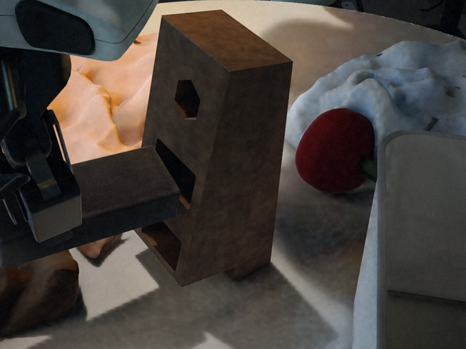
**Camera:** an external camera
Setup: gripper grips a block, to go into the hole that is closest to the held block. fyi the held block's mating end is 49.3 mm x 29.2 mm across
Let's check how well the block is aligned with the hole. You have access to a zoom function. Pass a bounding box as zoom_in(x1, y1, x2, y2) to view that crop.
zoom_in(0, 70, 260, 330)
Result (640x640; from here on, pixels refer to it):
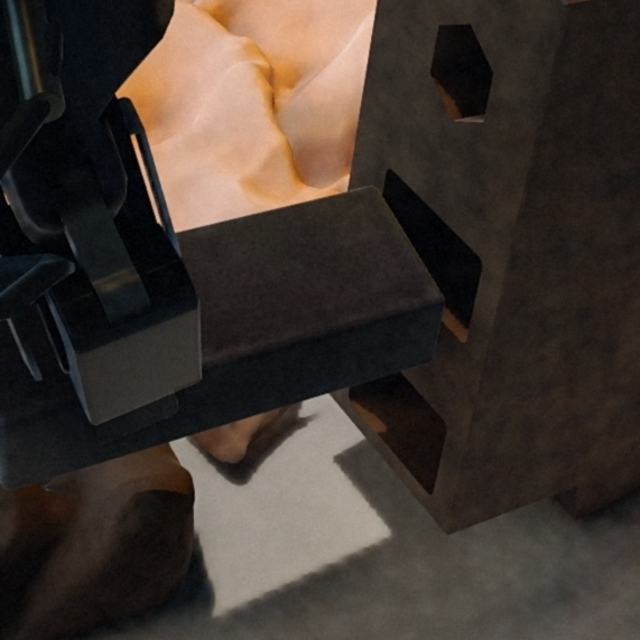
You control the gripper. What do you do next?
Tilt the block's rear end 8° closer to the camera, pivoting on its leading end. Turn it 9° counterclockwise, as seen from its rear end. Shift the block 4 mm up in the image and 7 mm closer to the camera. Then guide it straight in.
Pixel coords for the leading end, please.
(406, 272)
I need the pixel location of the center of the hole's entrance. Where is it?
(425, 254)
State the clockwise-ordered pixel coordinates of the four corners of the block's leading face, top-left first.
(376, 181), (450, 299), (435, 362), (366, 246)
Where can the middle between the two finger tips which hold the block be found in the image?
(104, 355)
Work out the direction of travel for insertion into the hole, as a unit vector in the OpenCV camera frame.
[0.78, -0.22, 0.59]
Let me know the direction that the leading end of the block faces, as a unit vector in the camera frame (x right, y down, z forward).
[0.85, -0.24, 0.46]
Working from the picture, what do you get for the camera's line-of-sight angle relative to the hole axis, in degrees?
59
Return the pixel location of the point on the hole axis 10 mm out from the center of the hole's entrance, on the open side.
(397, 261)
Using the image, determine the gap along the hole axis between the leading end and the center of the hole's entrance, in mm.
4
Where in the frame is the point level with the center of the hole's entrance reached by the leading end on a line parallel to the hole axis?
(417, 269)
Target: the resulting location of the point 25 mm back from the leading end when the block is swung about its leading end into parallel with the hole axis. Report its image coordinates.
(332, 291)
